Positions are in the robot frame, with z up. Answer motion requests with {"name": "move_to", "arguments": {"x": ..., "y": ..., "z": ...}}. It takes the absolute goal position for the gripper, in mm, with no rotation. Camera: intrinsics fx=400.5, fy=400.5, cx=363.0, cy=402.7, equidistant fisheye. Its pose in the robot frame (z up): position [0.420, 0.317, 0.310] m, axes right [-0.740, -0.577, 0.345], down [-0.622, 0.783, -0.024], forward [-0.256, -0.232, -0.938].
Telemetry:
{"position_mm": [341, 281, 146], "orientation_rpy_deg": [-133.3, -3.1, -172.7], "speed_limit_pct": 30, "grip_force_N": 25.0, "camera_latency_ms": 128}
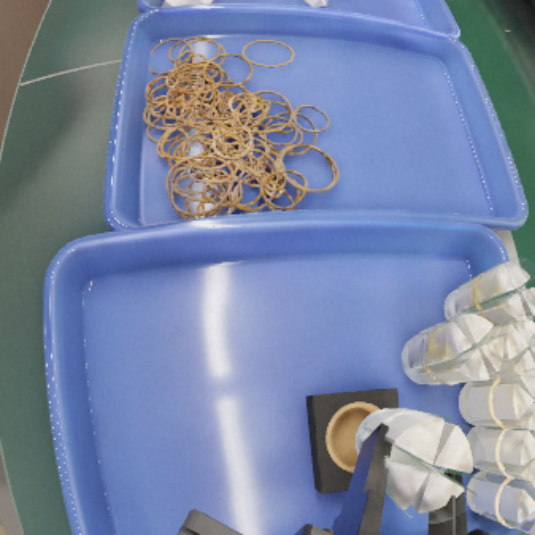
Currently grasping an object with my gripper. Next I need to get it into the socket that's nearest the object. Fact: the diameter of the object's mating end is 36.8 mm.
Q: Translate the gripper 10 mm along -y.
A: {"name": "move_to", "arguments": {"x": 341, "y": 271, "z": 146}}
